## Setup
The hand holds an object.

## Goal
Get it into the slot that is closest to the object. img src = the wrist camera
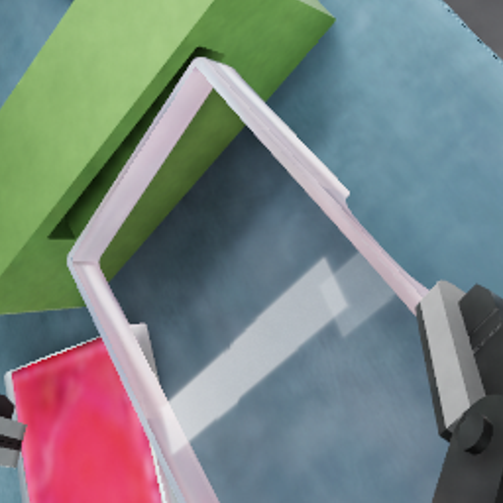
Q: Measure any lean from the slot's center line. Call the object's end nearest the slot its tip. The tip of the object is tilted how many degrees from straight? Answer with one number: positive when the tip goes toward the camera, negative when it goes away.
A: -10°

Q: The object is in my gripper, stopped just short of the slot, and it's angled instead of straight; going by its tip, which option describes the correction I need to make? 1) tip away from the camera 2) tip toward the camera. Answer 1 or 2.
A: 2

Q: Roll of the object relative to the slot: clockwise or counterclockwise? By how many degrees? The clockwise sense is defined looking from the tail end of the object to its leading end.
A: Counterclockwise, 2 degrees

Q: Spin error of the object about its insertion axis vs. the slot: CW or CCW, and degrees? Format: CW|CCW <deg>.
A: CCW 2
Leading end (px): (140, 164)
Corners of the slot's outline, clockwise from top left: (198, 45), (225, 54), (76, 239), (45, 239)
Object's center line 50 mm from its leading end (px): (218, 284)
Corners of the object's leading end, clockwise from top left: (193, 52), (223, 63), (94, 259), (63, 257)
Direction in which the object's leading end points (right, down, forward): [-0.47, -0.59, 0.66]
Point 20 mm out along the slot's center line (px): (161, 199)
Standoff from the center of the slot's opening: 4.9 mm
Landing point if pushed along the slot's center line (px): (132, 153)
